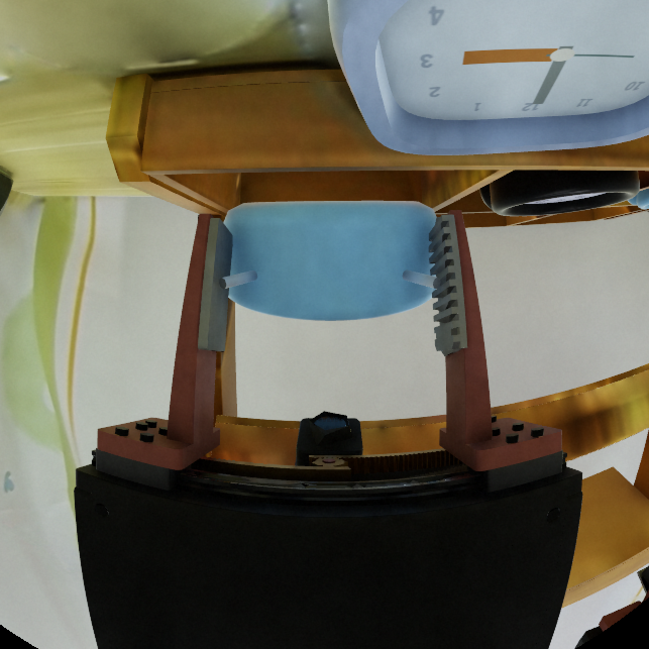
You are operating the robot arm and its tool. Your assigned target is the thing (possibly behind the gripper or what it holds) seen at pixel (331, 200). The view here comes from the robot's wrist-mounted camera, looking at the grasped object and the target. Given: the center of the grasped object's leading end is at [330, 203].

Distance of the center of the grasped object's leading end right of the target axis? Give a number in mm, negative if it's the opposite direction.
-0.4
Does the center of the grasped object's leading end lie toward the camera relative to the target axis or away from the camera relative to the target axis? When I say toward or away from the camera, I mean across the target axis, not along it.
Toward
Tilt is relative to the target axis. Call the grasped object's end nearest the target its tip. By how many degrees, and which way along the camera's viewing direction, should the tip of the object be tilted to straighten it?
8° away from the camera
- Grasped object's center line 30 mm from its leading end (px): [330, 274]
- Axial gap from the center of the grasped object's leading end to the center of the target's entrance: 6.3 mm
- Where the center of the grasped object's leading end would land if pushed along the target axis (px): [330, 188]
